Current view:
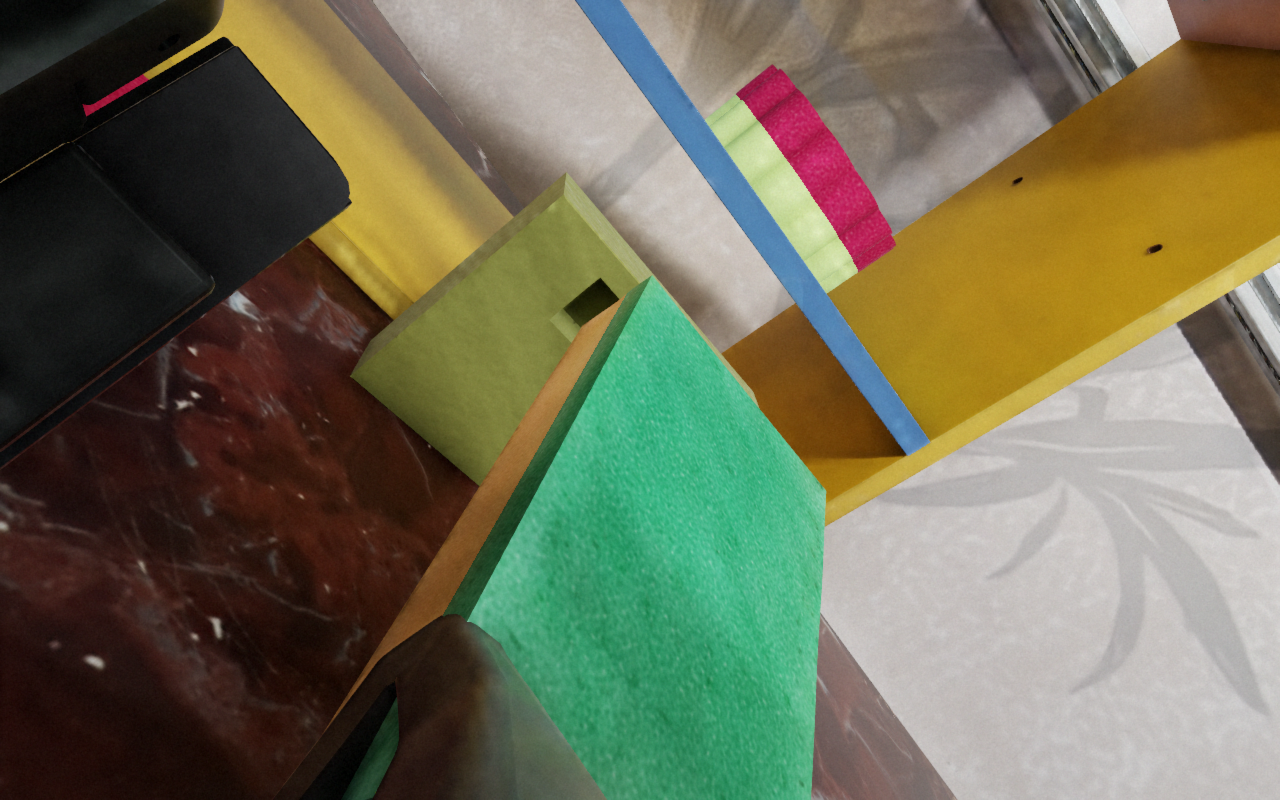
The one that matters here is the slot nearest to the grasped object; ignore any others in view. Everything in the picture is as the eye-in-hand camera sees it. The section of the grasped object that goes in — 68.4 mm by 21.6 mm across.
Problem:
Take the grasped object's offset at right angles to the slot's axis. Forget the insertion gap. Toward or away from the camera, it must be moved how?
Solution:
Away from the camera
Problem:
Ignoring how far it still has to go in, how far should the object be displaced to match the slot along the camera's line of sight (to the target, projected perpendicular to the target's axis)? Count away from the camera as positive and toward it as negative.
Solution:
+29 mm
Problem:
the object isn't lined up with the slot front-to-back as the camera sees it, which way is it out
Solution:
forward, toward the camera
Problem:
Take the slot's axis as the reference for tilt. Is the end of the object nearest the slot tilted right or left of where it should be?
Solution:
right
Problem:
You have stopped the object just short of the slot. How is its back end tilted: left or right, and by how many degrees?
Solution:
Left, 17°
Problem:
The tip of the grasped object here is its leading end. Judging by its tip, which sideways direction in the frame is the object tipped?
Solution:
Right
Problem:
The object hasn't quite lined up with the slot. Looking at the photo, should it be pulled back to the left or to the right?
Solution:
It should be pulled back to the left.
